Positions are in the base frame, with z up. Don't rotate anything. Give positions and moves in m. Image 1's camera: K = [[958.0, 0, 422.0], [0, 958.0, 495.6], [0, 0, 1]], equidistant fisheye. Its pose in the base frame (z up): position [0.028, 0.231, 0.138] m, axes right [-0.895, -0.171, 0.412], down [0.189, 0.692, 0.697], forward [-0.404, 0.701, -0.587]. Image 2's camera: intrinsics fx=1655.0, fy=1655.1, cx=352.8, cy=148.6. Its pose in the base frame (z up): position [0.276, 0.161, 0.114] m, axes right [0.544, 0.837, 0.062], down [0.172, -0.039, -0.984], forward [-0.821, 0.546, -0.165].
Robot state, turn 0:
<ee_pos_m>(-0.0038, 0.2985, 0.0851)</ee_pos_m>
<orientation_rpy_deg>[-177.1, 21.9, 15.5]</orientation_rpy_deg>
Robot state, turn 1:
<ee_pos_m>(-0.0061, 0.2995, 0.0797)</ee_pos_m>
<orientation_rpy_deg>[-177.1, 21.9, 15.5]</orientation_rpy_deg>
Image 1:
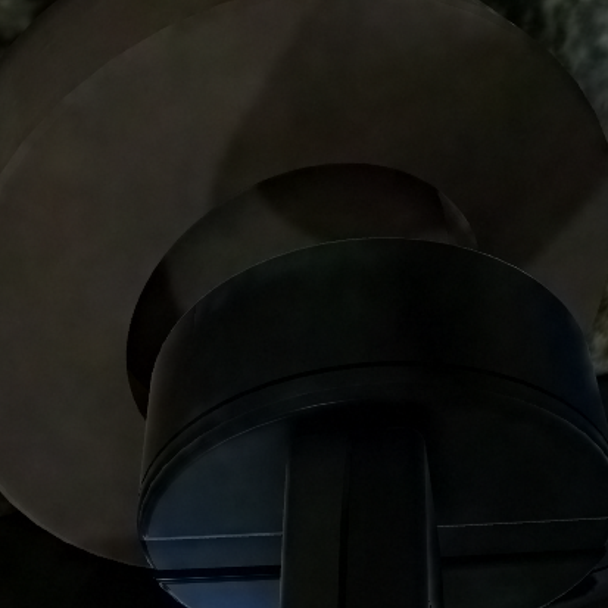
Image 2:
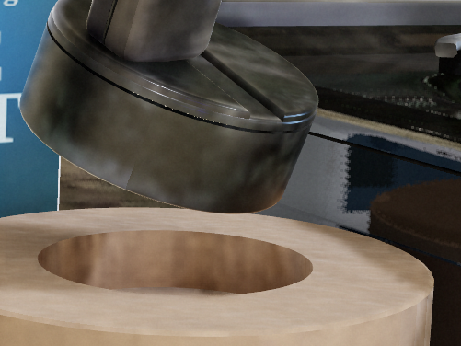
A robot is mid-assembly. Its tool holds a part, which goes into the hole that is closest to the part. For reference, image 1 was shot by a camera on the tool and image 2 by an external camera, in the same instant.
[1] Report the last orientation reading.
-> [-177.1, 21.9, 15.5]

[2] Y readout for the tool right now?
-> 0.2995

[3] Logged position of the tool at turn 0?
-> (-0.0038, 0.2985, 0.0851)

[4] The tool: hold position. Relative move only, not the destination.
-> (0.0000, 0.0000, 0.0000)
